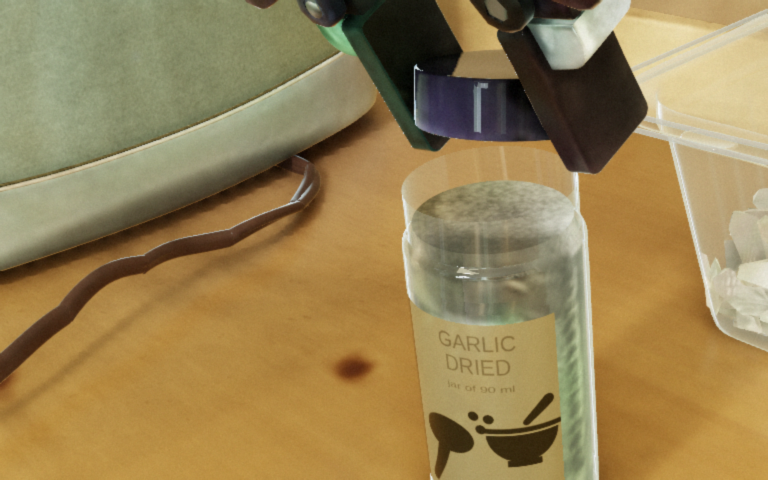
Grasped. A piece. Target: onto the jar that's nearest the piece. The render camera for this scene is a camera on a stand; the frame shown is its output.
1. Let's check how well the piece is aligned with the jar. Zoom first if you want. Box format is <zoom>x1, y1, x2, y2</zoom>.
<zoom>380, 0, 760, 380</zoom>
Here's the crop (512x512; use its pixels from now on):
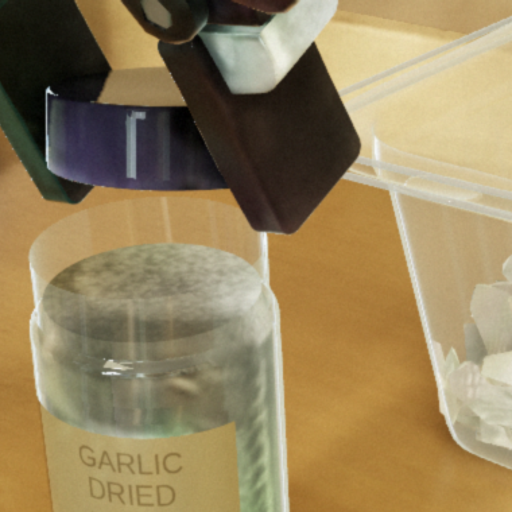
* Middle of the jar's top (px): (151, 289)
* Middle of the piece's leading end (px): (181, 162)
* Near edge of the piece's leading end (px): (187, 191)
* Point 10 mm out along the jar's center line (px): (146, 235)
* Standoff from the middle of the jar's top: 19.2 mm
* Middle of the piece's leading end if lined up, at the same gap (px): (142, 184)
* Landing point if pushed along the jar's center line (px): (189, 267)
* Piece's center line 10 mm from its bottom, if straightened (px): (177, 105)

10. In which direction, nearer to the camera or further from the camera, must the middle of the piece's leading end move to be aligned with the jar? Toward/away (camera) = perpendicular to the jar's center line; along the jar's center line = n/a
Nearer

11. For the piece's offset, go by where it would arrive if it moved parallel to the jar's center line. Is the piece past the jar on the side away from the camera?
Yes

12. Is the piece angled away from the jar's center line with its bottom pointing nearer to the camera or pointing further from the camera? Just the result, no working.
Nearer

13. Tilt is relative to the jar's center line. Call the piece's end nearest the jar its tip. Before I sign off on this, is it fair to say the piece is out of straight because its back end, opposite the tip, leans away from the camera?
Yes

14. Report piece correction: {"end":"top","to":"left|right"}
{"end":"top","to":"left"}
